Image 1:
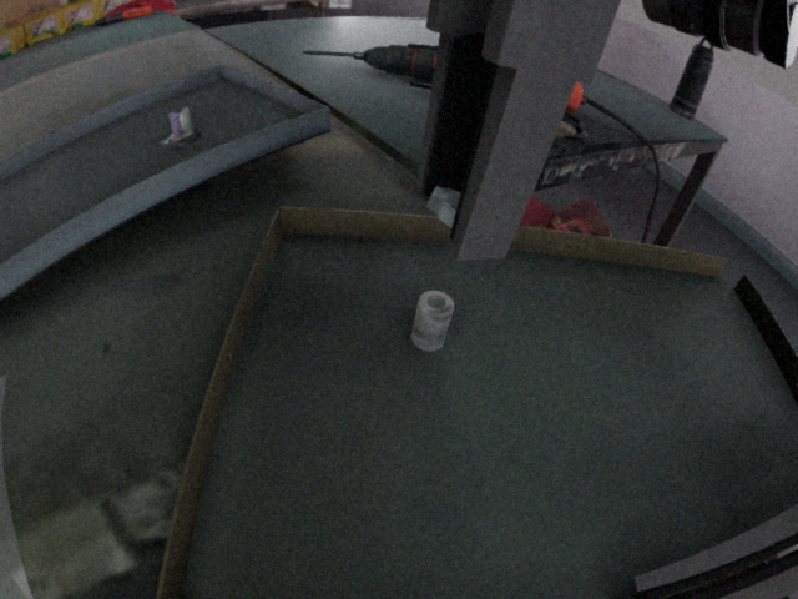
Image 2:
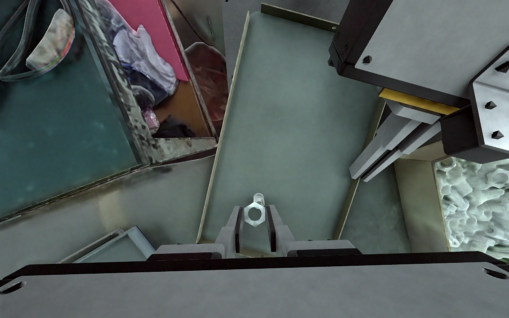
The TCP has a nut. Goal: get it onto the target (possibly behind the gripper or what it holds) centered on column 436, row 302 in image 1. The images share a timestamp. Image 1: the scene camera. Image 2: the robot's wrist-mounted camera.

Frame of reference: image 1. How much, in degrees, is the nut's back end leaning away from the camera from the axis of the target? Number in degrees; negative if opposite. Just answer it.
+9.8
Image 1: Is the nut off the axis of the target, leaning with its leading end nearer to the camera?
yes
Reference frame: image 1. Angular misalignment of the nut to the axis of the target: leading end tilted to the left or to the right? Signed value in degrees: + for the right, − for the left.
-16.6
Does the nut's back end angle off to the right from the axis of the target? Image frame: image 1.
yes
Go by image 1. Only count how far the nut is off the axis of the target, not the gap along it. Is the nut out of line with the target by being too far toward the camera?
No
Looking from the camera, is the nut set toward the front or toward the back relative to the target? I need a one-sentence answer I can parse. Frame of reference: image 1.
It is set toward the back.
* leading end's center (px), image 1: (457, 216)
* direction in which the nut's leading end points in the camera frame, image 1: [-0.41, 0.70, 0.59]
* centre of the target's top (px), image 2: (259, 203)
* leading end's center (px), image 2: (254, 213)
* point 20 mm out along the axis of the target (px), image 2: (259, 212)
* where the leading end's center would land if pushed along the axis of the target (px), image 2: (254, 201)
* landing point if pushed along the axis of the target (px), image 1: (439, 291)
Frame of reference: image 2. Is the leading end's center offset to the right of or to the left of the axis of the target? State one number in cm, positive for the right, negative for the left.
-0.42
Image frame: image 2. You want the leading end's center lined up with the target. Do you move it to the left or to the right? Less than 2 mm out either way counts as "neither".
right
